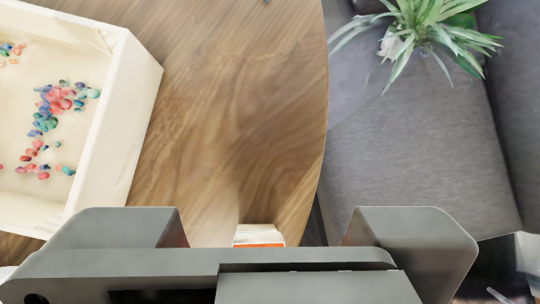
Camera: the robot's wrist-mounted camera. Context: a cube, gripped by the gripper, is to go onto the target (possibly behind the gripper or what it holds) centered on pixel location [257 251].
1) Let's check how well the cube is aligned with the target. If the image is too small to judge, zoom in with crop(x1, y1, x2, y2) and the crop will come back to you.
crop(200, 204, 300, 304)
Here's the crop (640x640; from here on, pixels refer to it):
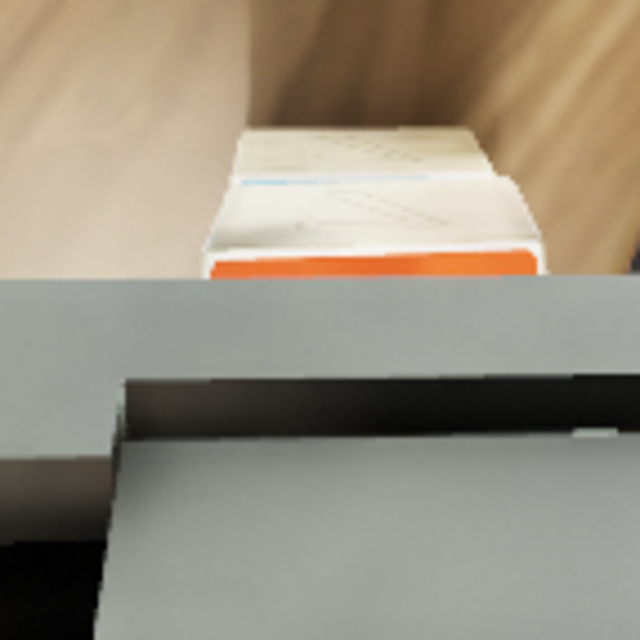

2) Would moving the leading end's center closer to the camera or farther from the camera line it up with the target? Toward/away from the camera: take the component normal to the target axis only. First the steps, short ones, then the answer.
Leading end at (374, 330), target at (368, 305)
Gap along the axis ≈ 14.3 mm
Pushed straight on, it lands at (372, 287)
Its miss has a component of 18.6 px closer to the camera
Scale that way ≈ 9.31 px/mm
Offset = 18.6 / 9.31 = 2.0 mm
Final answer: Farther

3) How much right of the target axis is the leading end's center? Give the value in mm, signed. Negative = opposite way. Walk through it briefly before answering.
Leading end at (374, 330), target at (368, 305)
Gap along the axis ≈ 14.3 mm
Pushed straight on, it lands at (372, 287)
Its miss has a component of 5.2 px right
Scale that way ≈ 9.03 px/mm
Offset = 5.2 / 9.03 = 0.6 mm
Final answer: 0.6

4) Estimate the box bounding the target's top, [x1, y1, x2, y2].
[237, 174, 499, 440]

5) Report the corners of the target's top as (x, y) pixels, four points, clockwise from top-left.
(237, 180), (496, 174), (499, 431), (237, 440)

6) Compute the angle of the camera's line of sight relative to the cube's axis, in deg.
17°

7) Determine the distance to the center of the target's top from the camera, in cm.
19.3 cm

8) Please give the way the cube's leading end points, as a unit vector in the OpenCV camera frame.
[-0.05, 0.08, 1.00]

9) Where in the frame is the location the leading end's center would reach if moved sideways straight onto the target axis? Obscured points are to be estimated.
(369, 350)

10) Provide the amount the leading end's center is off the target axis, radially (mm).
2.1 mm
